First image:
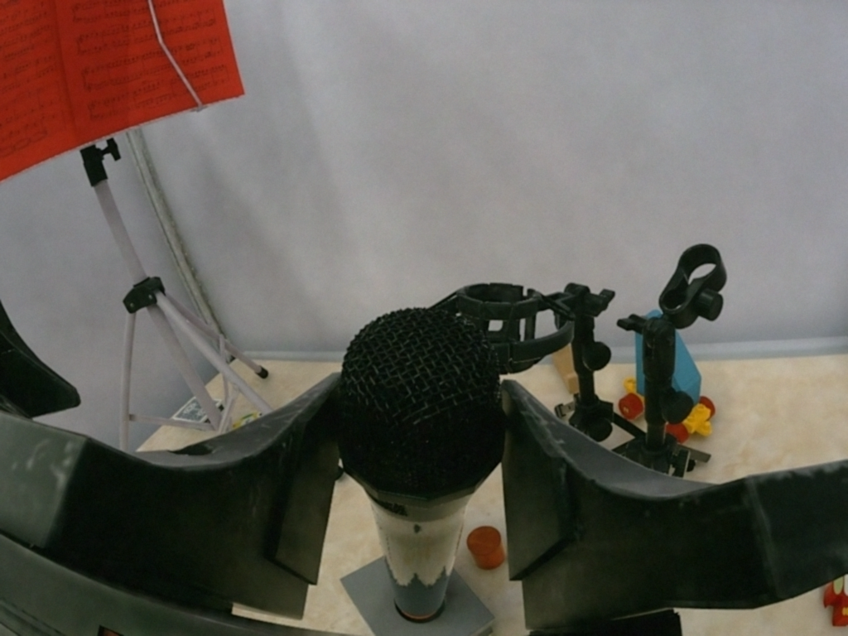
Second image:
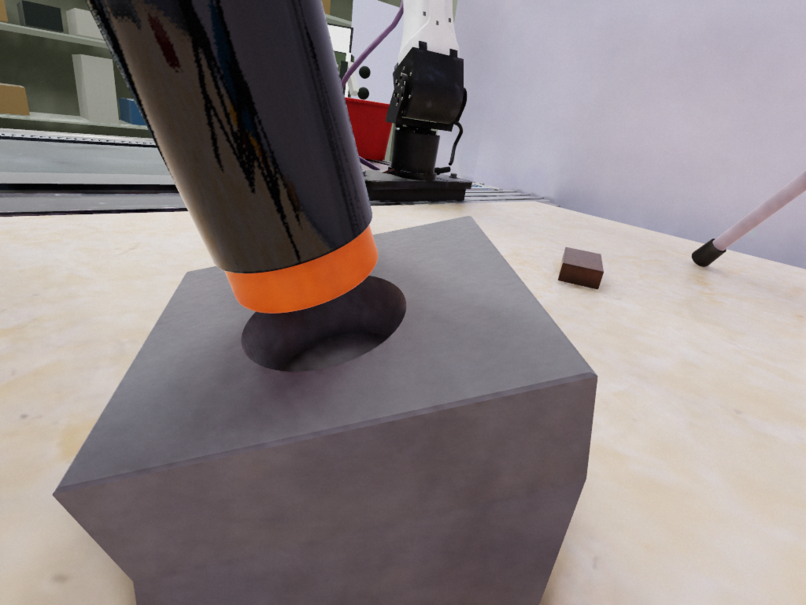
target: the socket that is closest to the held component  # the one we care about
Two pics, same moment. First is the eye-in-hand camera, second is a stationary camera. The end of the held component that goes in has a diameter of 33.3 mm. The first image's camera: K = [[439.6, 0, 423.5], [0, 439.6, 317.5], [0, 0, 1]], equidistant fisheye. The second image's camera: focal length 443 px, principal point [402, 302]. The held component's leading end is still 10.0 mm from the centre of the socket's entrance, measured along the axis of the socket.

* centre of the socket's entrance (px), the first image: [420, 599]
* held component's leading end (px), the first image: [419, 598]
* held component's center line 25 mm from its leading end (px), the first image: [419, 589]
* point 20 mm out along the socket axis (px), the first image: [419, 591]
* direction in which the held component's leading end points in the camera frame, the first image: [-0.01, 0.77, 0.64]
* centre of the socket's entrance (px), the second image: [324, 315]
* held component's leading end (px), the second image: [308, 274]
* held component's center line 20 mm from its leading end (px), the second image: [277, 184]
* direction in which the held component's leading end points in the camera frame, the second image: [0.20, 0.83, 0.51]
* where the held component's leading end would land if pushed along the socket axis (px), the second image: [320, 313]
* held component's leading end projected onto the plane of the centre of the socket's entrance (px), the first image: [419, 601]

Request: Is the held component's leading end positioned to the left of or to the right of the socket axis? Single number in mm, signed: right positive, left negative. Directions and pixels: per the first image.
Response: -0.8

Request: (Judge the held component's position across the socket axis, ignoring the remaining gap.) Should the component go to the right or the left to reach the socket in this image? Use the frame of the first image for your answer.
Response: The right

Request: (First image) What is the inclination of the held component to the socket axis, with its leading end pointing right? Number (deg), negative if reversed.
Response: -0.6

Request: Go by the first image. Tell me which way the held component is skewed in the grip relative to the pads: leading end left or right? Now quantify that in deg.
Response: 0.3° right

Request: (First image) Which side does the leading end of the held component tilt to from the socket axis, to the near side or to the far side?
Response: far side

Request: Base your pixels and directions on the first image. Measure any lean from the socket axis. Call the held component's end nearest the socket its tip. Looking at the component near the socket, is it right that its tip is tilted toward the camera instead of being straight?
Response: No

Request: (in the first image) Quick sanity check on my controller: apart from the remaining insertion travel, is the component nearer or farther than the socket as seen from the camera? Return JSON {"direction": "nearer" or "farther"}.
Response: {"direction": "nearer"}

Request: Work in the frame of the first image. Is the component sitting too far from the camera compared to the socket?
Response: No
